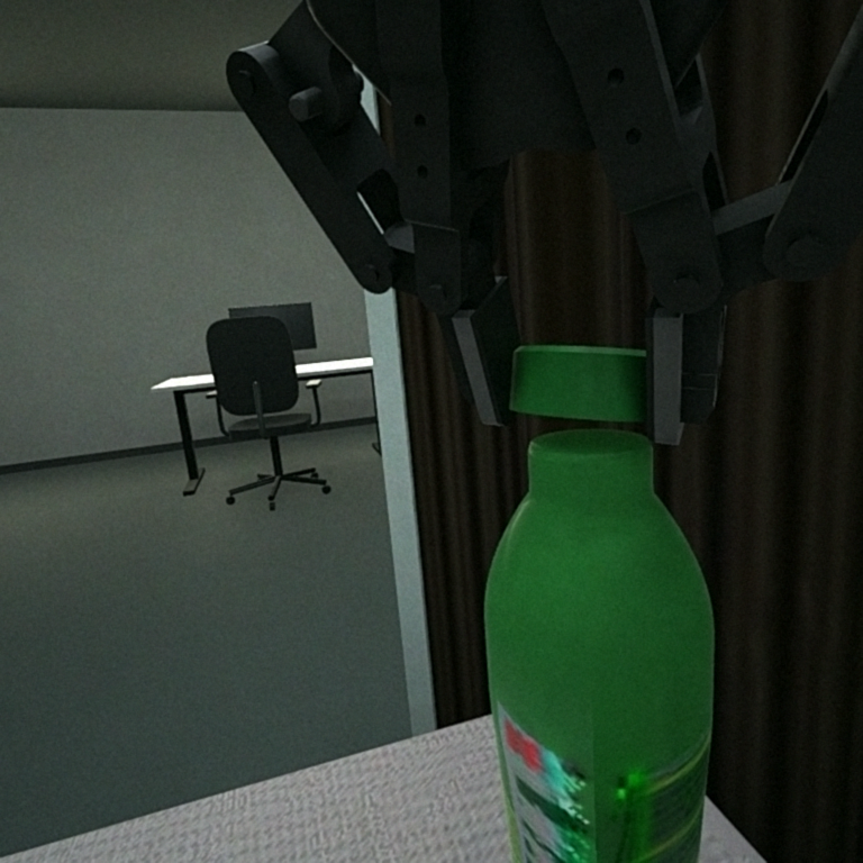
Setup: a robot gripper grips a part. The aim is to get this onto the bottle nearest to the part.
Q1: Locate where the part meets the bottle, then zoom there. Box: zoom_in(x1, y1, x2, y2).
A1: zoom_in(450, 300, 710, 560)
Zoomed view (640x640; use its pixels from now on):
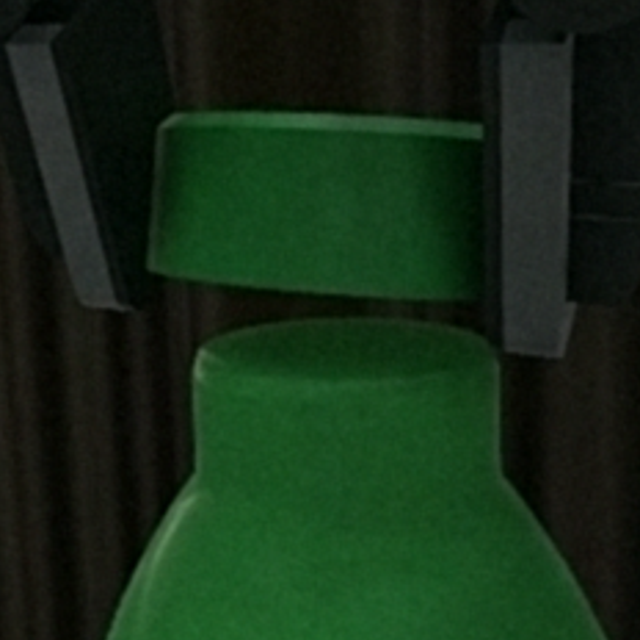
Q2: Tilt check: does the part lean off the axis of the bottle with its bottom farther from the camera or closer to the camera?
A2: Closer
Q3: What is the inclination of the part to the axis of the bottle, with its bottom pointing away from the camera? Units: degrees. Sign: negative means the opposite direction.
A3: -7
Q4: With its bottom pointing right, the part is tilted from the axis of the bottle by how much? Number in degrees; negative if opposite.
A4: -7
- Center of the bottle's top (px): (340, 347)
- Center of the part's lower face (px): (323, 280)
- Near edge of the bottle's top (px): (342, 385)
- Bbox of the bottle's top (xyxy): [195, 316, 495, 385]
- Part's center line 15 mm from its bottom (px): (335, 147)
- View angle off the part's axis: 86°
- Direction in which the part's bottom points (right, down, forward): [-0.06, 0.99, 0.11]
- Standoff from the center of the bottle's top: 8 mm
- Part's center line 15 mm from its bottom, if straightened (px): (319, 147)
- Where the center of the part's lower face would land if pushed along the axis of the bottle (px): (325, 350)
